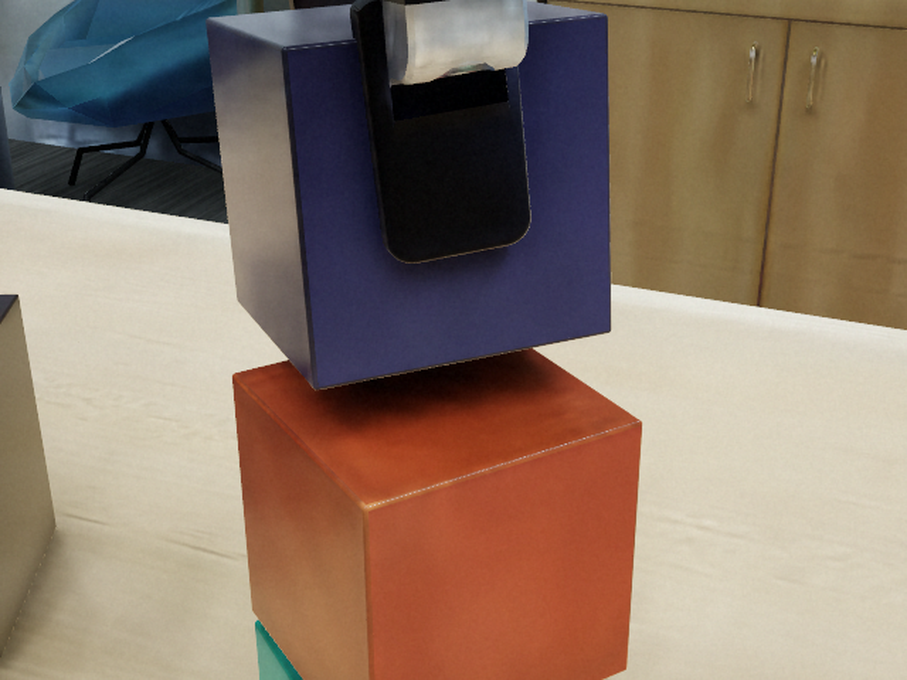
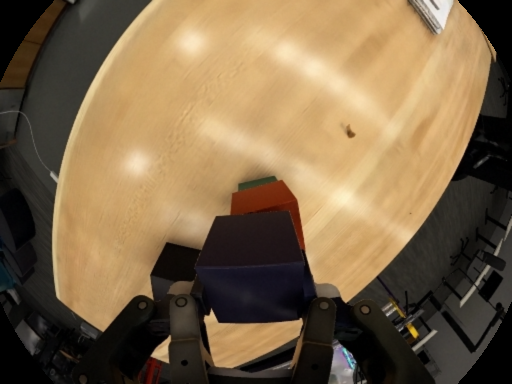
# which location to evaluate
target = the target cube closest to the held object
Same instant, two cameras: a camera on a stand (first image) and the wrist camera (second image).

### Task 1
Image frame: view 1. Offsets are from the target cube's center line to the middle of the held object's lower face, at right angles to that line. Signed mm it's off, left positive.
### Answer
3 mm
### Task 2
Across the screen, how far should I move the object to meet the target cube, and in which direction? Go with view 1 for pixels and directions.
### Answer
3 mm to the right
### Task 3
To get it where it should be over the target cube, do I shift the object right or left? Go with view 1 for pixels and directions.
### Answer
right
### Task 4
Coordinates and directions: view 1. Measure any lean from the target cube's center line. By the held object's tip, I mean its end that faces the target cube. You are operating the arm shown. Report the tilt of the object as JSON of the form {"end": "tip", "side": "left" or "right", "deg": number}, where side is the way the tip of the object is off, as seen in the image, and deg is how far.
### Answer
{"end": "tip", "side": "right", "deg": 3}
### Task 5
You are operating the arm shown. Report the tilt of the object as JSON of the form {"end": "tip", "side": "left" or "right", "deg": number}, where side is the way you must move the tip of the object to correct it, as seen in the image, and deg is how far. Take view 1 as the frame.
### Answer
{"end": "tip", "side": "left", "deg": 3}
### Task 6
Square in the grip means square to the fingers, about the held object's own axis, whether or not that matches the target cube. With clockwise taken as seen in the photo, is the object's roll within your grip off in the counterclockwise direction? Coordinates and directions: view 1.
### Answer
Yes
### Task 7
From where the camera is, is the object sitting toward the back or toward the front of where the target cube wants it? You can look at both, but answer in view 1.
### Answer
back
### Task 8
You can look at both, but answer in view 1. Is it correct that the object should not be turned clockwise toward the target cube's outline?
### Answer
Yes
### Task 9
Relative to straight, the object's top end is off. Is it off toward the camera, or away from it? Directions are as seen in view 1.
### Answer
away
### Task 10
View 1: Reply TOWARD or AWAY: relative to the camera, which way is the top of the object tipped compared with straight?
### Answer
AWAY
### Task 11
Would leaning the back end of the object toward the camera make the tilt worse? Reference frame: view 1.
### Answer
No
